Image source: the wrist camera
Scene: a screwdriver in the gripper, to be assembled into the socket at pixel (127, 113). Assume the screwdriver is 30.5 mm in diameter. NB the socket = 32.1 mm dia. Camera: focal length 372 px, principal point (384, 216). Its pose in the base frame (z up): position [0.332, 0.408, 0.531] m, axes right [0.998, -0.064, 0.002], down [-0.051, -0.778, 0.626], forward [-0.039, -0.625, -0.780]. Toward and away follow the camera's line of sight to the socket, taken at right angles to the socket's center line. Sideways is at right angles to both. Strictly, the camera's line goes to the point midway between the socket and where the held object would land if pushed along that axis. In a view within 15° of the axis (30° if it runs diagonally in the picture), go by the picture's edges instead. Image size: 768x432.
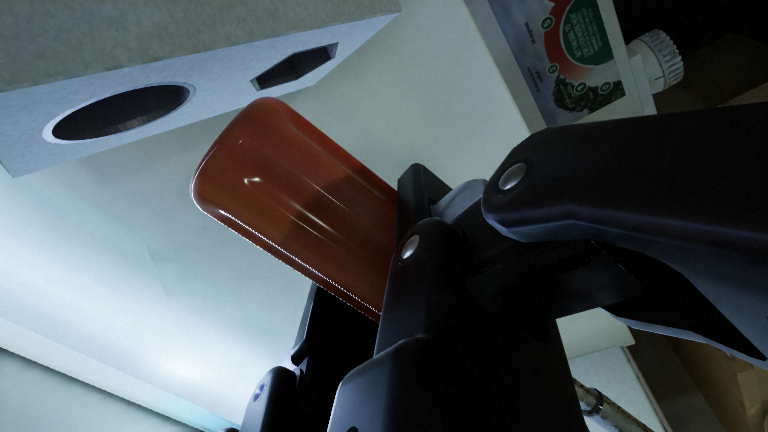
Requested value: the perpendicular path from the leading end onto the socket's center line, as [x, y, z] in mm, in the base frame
[-22.8, -13.4, -7.5]
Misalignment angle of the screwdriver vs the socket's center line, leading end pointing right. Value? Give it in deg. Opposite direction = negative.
-27
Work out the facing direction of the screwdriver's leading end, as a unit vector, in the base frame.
[-0.72, 0.67, -0.14]
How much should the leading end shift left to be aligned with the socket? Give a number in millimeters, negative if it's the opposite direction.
15.7
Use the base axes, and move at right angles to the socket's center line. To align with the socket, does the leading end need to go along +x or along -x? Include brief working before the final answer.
Move right ≈ -15.7 mm, along [0.82, 0.09, -0.56]
Move farther from the camera ≈ 22.5 mm, along [-0.44, -0.53, -0.72]
x: -15.7 × 0.82 + 22.5 × -0.44 = -22.8 mm
Final answer: -x
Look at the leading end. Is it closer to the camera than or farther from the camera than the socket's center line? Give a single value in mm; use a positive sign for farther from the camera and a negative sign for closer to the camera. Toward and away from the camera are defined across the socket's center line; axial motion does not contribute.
-22.5
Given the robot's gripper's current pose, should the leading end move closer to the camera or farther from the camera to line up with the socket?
farther
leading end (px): (224, 142)
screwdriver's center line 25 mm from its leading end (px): (316, 207)
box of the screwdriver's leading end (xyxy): [183, 91, 262, 191]
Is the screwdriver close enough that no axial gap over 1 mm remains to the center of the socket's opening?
no
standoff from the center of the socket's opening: 18.6 mm
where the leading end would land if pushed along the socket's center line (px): (180, 61)
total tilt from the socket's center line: 27°
